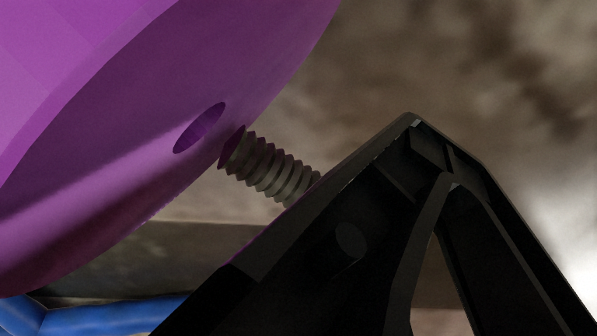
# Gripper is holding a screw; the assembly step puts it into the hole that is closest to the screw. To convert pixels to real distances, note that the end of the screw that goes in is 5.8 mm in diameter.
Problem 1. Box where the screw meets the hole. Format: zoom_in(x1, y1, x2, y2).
zoom_in(120, 60, 320, 260)
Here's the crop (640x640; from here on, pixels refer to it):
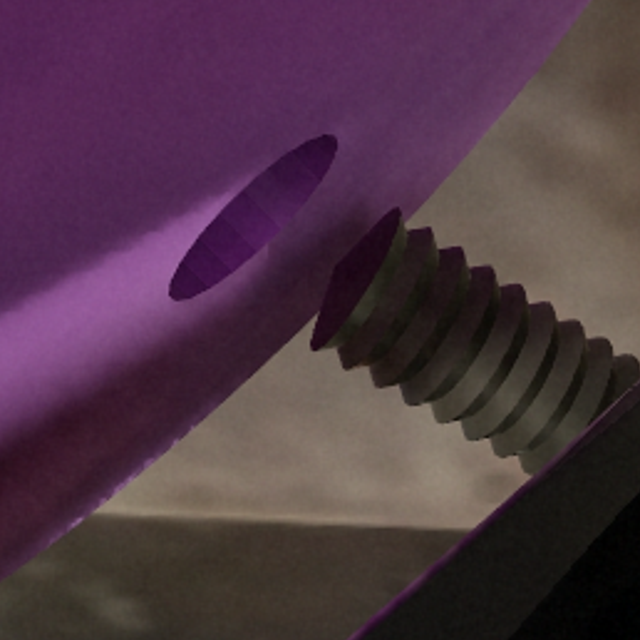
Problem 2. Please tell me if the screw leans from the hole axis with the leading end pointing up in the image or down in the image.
Down
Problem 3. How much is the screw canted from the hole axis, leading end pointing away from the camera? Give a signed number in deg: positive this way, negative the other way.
-19
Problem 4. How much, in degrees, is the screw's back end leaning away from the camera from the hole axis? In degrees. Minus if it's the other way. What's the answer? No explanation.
19
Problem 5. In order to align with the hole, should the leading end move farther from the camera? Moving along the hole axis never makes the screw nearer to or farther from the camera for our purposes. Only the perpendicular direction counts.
No
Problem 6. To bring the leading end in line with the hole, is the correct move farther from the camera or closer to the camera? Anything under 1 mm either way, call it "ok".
Closer
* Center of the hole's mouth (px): x=255, y=218
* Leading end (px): x=334, y=266
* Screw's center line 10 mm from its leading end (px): x=567, y=406
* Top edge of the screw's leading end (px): x=379, y=194
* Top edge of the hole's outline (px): x=337, y=138
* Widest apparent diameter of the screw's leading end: 170 px
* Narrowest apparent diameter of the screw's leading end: 28 px
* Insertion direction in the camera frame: [-0.72, -0.70, 0.01]
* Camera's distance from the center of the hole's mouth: 4.0 cm
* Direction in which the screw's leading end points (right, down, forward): [-0.80, -0.49, -0.34]
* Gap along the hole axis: 1.5 mm
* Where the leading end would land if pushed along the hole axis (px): x=304, y=237
